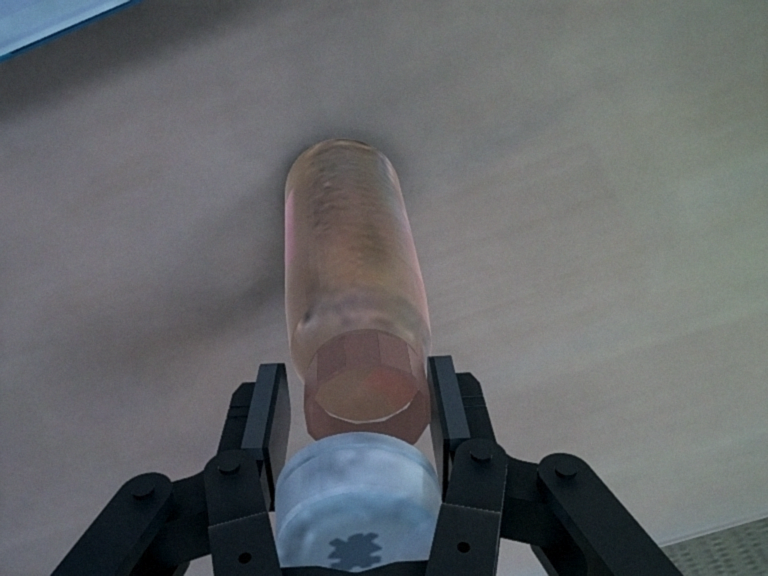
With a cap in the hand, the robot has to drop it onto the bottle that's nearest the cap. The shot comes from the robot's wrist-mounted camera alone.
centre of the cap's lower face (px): x=357, y=492
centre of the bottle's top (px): x=368, y=414
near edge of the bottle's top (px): x=366, y=362
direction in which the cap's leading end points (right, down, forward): [-0.06, -0.51, 0.86]
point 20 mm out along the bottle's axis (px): x=371, y=468
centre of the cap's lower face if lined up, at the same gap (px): x=371, y=470
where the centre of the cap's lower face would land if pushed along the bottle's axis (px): x=355, y=435

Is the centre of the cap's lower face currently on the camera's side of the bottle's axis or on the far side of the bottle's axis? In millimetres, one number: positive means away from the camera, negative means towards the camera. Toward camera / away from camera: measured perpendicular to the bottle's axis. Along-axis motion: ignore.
7.2

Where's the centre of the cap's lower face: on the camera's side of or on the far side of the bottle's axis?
far side
